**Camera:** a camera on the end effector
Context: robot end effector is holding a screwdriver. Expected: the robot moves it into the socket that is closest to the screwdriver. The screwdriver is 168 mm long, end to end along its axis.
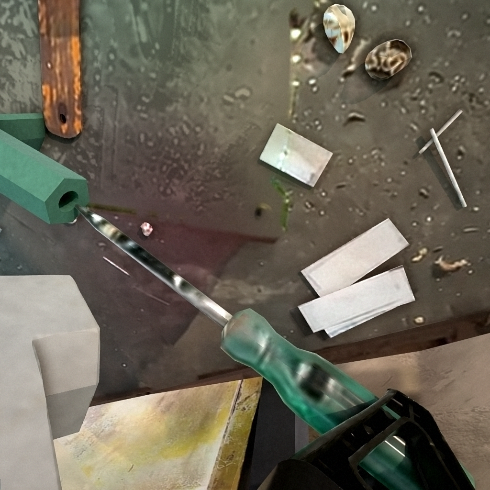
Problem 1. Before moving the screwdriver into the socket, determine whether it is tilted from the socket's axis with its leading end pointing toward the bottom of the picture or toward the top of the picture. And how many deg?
5 degrees up

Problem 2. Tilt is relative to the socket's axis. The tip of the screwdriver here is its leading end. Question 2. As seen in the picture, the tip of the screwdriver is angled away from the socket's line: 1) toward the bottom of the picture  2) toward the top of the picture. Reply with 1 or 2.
2

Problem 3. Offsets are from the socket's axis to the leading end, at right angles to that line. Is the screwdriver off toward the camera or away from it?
away

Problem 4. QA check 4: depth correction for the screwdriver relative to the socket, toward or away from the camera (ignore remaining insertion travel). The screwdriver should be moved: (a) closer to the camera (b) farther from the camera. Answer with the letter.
a

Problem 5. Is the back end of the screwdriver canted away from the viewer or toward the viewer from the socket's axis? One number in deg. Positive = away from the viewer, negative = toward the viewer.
-1
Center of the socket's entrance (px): (68, 201)
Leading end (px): (76, 205)
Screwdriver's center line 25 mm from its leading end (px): (118, 238)
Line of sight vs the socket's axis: 50 degrees
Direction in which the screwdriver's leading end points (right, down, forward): [-0.80, -0.55, 0.26]
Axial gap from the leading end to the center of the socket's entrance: 1 mm
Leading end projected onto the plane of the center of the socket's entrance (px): (74, 204)
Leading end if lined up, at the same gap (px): (70, 202)
